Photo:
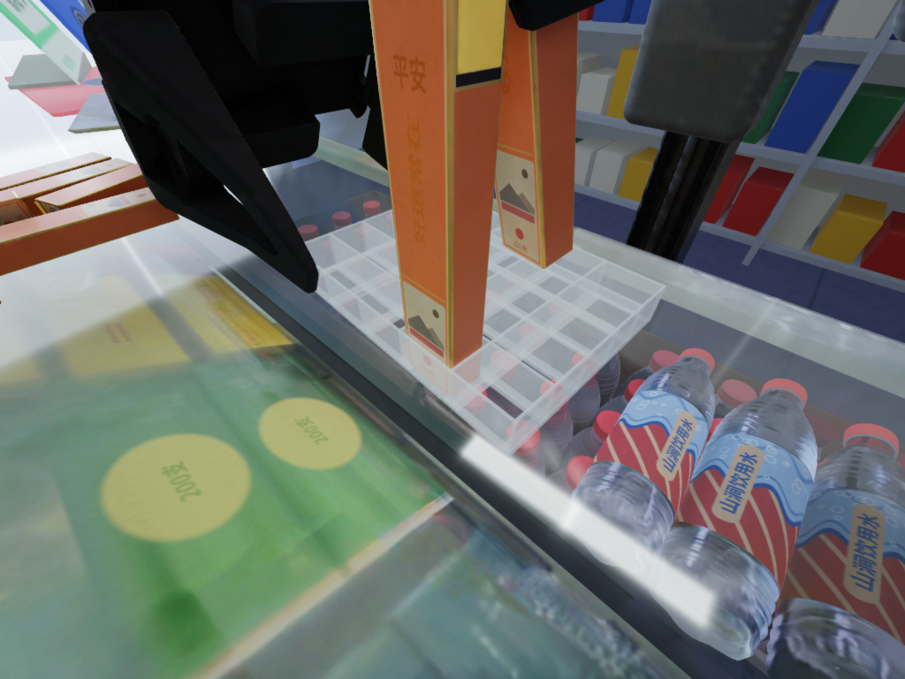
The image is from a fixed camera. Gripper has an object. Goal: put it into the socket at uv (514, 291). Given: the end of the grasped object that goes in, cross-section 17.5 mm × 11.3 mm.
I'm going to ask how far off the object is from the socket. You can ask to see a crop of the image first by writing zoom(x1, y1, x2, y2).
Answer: zoom(290, 0, 760, 470)
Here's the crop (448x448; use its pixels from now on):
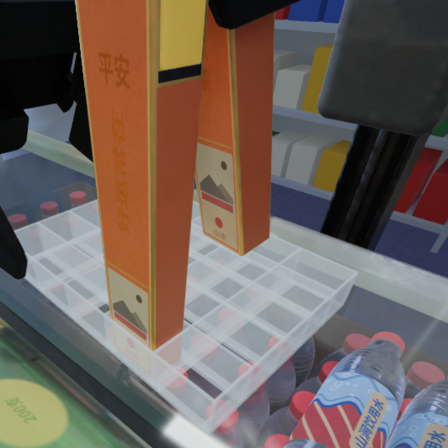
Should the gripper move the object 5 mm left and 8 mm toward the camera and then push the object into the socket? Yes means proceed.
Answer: No. Tilt the object's rear end 11° right and 8° away from the camera, pivoting on its lower end. Roll it 9° counterclockwise, as seen from its rear end. Then make that move, and guide it straight in.
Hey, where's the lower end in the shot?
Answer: (235, 236)
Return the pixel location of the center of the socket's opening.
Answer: (213, 277)
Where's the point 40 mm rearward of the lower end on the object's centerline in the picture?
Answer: (226, 87)
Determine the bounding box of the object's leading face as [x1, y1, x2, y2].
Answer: [202, 217, 270, 258]
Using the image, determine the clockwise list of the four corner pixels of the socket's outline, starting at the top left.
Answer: (177, 273), (204, 256), (251, 281), (224, 301)
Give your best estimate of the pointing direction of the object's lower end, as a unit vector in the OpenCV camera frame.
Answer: [0.21, 0.64, 0.74]
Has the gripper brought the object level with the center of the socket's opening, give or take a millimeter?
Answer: No
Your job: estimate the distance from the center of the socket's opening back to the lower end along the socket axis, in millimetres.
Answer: 10 mm
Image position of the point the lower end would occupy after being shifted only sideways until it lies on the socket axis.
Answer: (217, 248)
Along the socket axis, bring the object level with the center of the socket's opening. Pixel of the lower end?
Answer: (230, 264)
